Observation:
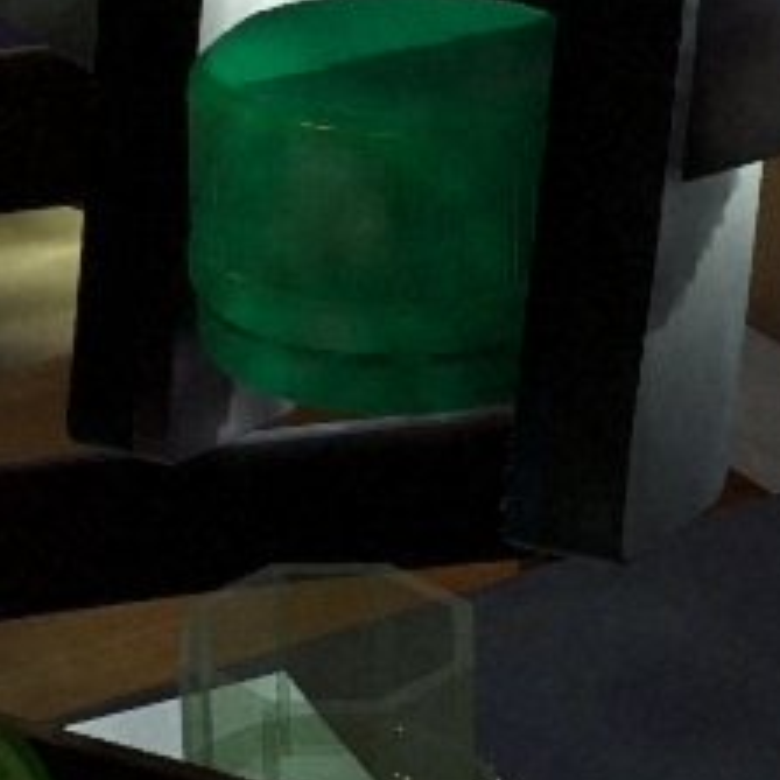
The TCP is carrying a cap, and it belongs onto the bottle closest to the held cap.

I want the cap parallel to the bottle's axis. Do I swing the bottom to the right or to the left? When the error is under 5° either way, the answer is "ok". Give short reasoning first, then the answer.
Bottom at (397, 326)
10 mm back along its center line: (396, 180)
If it were straight, that would be at (395, 179)
The difference has a component of 1.0 px to the right
At about 16.29 px/mm, that's 1.0 / 16.29 = 0.1 mm
Its back end leans asin(0.1 / 10) = 1° that way, so its bottom points to the left
So: ok
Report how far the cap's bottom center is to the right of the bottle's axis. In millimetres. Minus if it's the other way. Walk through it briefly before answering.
Bottom at (397, 326), bottle at (327, 634)
Gap along the axis ≈ 22.6 mm
Pushed straight on, it lands at (401, 637)
Its miss has a component of 73.9 px to the right
Scale that way ≈ 15.15 px/mm
Offset = 73.9 / 15.15 = 4.9 mm
So: 4.9
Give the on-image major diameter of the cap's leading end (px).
399 px
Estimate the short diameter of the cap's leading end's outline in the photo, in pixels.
171 px
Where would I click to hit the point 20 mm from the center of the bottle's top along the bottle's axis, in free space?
(320, 361)
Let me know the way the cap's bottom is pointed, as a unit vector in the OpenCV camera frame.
[0.04, 0.91, 0.42]
